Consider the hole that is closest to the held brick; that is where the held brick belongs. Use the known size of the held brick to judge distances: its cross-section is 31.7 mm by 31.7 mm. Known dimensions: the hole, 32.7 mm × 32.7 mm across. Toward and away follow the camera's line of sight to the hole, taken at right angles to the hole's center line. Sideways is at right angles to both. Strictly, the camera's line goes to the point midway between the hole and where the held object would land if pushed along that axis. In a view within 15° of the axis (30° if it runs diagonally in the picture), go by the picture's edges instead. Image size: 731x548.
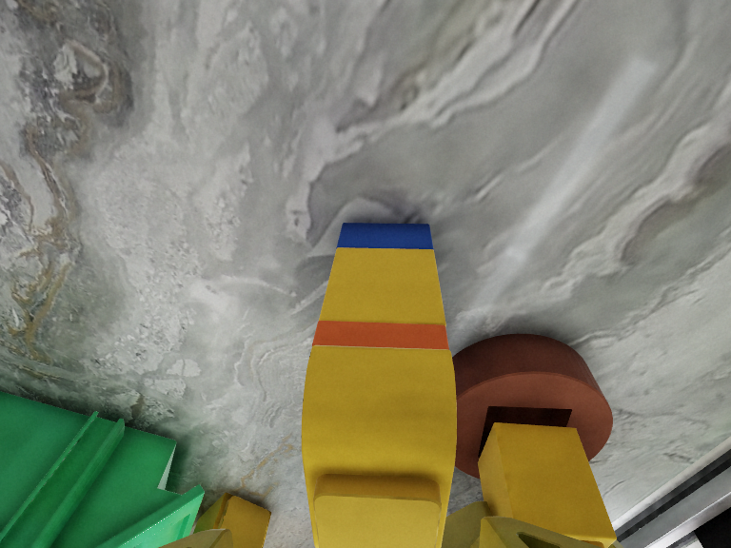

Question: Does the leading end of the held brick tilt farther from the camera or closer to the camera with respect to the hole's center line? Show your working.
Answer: If it were straight, the held brick would be seen about 55° from end-on
It's seen about 61° from end-on
Its rear end leans 61 - 55 = 6° farther from the camera, so its leading end points closer to the camera
=> closer
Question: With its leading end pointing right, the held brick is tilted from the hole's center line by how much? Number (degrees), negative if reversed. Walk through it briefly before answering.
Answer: Leading end at (523,446)
30 mm back along its center line: (544,526)
If it were straight, that would be at (546,521)
The difference has a component of 3.3 px left
At about 2.97 px/mm, that's 3.3 / 2.97 = 1.1 mm
Its rear end leans asin(1.1 / 30) = 2° that way, so its leading end points right
=> 2
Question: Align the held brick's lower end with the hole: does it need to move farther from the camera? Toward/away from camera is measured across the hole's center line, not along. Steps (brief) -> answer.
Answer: Leading end at (523,446), hole at (522,434)
Gap along the axis ≈ 4.2 mm
Pushed straight in, it lands at (521,437)
Its miss has a component of 2.8 px farther from the camera
Scale that way ≈ 1.57 px/mm
Offset = 2.8 / 1.57 = 1.8 mm
=> no
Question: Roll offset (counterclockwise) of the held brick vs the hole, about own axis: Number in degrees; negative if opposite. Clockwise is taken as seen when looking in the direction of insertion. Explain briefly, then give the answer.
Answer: Across its leading end, its midline runs from (485,443) to (562,449)
Matched to the hole, that would run from (484,445) to (563,448)
So it's rolled about 3° clockwise
=> -3
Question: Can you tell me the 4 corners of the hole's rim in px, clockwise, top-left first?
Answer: (488,406), (572,409), (554,460), (477,457)
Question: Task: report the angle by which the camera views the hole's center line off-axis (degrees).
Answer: 53°
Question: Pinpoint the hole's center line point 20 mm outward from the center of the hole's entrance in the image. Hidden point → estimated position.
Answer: (536,479)
